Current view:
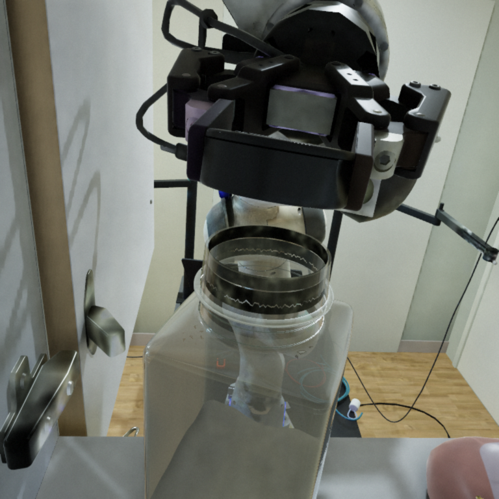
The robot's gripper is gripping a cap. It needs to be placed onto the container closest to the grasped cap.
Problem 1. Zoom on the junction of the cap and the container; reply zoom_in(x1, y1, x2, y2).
zoom_in(130, 110, 390, 370)
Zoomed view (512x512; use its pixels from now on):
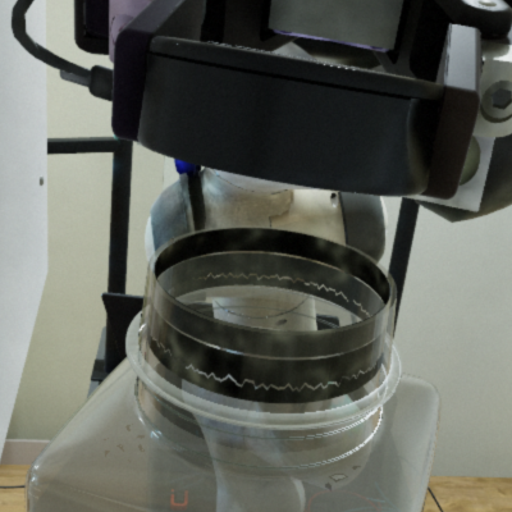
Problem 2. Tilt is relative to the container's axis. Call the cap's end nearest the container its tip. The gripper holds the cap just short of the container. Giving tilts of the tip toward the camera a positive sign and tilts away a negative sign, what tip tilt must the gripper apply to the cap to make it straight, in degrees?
-12°
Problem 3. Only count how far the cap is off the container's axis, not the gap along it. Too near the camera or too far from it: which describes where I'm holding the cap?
Too far from it.
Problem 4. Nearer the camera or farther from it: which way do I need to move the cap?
Nearer the camera.
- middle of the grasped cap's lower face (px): (281, 164)
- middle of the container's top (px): (272, 273)
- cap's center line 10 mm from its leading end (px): (290, 110)
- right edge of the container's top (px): (398, 287)
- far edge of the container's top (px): (277, 226)
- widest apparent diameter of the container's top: 253 px
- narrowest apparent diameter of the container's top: 107 px
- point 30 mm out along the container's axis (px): (289, 123)
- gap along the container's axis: 21 mm
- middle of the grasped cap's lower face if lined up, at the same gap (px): (284, 170)
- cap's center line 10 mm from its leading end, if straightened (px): (287, 112)
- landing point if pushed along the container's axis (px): (269, 265)
